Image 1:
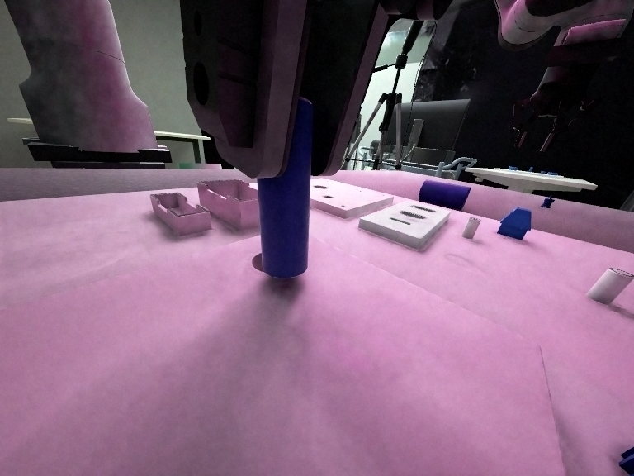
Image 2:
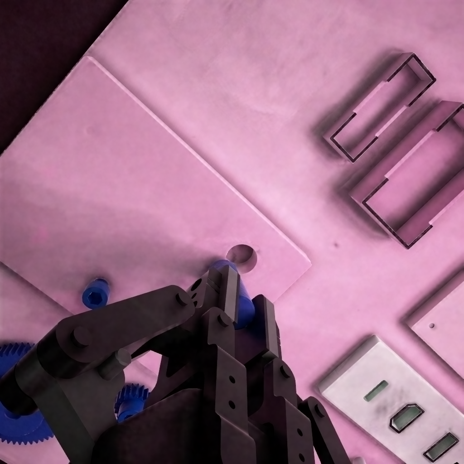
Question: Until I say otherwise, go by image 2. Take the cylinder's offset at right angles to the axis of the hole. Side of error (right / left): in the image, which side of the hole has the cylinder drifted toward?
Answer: Left

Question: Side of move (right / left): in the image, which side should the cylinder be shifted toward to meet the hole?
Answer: Right

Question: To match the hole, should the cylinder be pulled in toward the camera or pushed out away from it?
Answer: Pulled in

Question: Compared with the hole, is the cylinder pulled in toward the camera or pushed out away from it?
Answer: Pushed out

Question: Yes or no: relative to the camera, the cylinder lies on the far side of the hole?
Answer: Yes

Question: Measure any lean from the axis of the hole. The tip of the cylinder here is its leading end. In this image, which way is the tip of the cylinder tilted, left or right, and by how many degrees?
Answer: Left, 4 degrees
